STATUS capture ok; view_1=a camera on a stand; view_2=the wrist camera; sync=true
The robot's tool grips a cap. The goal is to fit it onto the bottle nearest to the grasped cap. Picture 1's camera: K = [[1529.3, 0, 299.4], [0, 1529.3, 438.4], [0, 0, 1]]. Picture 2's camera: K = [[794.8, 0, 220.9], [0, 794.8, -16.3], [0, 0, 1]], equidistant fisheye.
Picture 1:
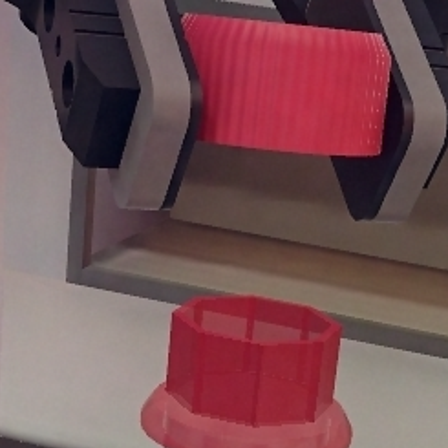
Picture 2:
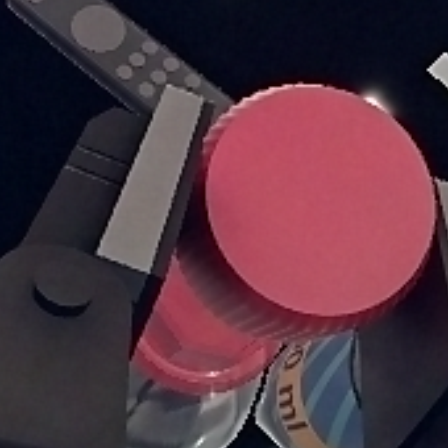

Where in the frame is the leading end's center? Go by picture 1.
(272, 141)
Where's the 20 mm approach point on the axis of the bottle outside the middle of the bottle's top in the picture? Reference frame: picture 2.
(262, 249)
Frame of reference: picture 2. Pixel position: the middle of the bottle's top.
(225, 284)
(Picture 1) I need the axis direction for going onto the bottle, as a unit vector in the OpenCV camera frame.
[-0.11, 0.93, 0.36]
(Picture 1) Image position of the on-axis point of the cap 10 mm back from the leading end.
(279, 68)
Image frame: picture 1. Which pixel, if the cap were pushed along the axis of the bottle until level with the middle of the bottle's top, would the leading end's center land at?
(253, 321)
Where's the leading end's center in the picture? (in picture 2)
(287, 229)
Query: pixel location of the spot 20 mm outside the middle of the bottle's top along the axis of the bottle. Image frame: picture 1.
(271, 184)
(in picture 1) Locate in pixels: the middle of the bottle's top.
(257, 318)
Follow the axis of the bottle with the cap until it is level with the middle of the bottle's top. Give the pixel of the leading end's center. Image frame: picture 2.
(233, 279)
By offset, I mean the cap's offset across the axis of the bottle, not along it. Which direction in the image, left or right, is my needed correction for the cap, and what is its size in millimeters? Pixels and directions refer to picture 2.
Left, 1.4 mm
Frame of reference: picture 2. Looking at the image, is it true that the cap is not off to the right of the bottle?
No
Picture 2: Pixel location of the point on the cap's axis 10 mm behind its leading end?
(309, 209)
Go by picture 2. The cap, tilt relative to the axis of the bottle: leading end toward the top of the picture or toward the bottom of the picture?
Up
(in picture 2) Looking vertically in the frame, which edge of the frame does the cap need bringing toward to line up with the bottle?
The bottom edge
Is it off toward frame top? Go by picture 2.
Yes
